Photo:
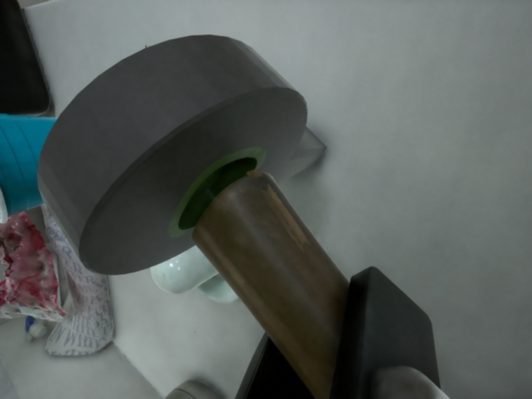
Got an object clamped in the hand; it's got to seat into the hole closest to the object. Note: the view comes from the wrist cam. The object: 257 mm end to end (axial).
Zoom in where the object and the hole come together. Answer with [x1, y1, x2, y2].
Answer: [70, 99, 370, 399]
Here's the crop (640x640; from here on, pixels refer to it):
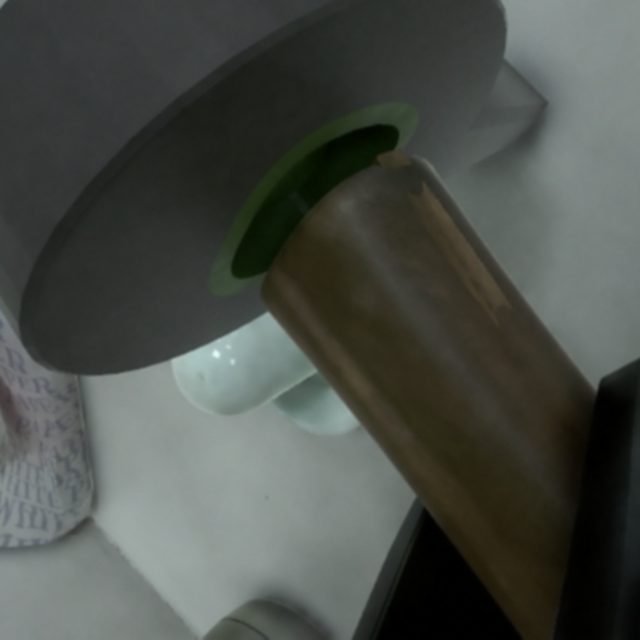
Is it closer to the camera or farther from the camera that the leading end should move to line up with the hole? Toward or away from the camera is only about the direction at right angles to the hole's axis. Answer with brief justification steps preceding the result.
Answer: Leading end at (337, 223), hole at (317, 205)
Gap along the axis ≈ 5.3 mm
Pushed straight in, it lands at (316, 198)
Its miss has a component of 6.5 px closer to the camera
Scale that way ≈ 2.15 px/mm
Offset = 6.5 / 2.15 = 3.0 mm
Answer: Farther
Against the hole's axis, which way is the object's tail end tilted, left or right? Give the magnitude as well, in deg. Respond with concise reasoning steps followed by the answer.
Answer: Leading end at (337, 223)
30 mm back along its center line: (462, 380)
If it were straight, that would be at (465, 377)
The difference has a component of 3.8 px left
At about 7.05 px/mm, that's 3.8 / 7.05 = 0.5 mm
Its tail end leans asin(0.5 / 30) = 1° that way, so its leading end points right
Answer: 1 degree left
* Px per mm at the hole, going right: 6.2
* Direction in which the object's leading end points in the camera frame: [-0.63, -0.75, 0.21]
